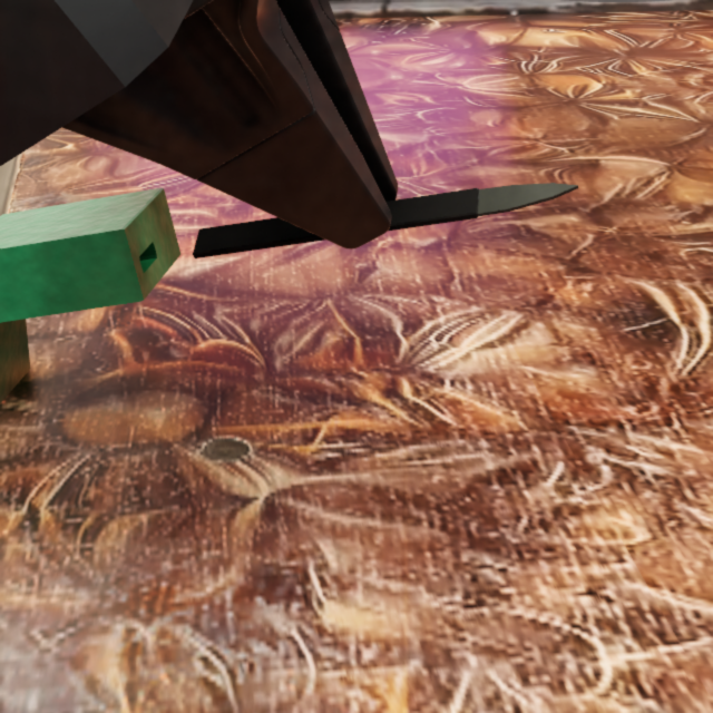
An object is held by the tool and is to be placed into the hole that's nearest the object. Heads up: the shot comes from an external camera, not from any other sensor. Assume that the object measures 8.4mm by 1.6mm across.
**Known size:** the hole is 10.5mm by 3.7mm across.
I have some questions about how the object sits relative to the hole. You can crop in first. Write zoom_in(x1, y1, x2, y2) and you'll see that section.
zoom_in(130, 130, 360, 360)
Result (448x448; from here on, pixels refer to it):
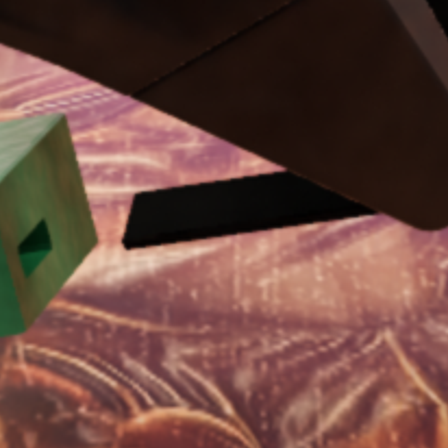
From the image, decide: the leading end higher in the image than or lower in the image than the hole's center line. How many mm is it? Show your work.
Leading end at (129, 221), hole at (35, 248)
Gap along the axis ≈ 10.2 mm
Pushed straight in, it lands at (40, 235)
Its miss has a component of 11.5 px toward the top of the picture
Scale that way ≈ 9.34 px/mm
Offset = 11.5 / 9.34 = 1.2 mm
Answer: higher, 1.2 mm
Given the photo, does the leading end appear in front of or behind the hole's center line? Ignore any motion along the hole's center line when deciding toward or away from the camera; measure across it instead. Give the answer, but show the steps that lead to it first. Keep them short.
Leading end at (129, 221), hole at (35, 248)
Gap along the axis ≈ 10.2 mm
Pushed straight in, it lands at (40, 235)
Its miss has a component of 7.4 px away from the viewer
Scale that way ≈ 3.19 px/mm
Offset = 7.4 / 3.19 = 2.3 mm
Answer: behind
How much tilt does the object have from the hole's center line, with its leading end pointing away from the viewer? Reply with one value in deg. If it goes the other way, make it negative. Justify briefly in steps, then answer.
If it were straight, the object would be seen about 72° from end-on
It's seen about 70° from end-on
Its tail end leans 72 - 70 = 2° toward the viewer, so its leading end points away from the viewer
Answer: 2
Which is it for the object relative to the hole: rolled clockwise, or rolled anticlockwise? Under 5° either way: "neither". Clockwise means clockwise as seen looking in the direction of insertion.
anticlockwise
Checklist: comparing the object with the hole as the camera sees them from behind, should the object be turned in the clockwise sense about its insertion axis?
Yes
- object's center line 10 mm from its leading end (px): (217, 208)
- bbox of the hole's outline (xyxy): [16, 216, 52, 280]
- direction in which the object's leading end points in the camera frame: [-0.96, 0.12, 0.25]
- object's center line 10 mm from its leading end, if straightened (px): (218, 207)
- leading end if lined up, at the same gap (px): (124, 233)
